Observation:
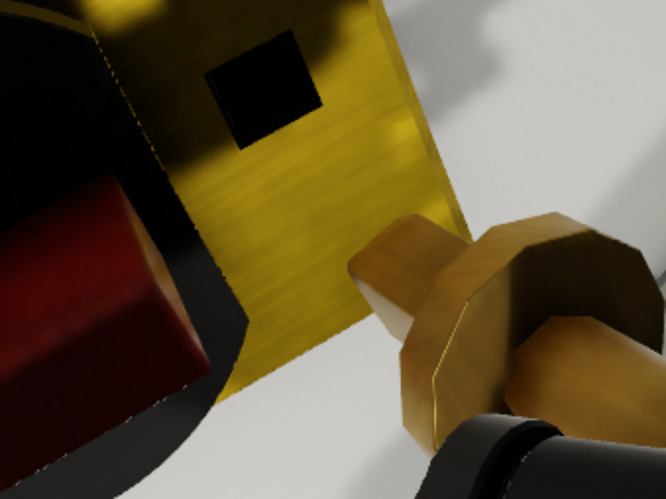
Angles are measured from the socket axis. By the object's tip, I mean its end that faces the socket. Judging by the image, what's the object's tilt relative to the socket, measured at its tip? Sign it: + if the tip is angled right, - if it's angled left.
-12°

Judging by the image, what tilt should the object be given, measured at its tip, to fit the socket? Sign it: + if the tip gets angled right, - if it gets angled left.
12°

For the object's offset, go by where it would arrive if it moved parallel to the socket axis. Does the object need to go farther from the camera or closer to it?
Closer to the camera, by 2.0 mm.

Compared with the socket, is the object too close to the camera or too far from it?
Too far

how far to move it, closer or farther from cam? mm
closer, 2.0 mm

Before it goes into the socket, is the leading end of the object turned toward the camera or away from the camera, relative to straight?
away

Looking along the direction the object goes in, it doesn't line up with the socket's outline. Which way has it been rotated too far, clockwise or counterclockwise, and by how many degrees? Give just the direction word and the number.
counterclockwise 5

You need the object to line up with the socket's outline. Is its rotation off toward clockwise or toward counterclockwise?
It's off toward counterclockwise.
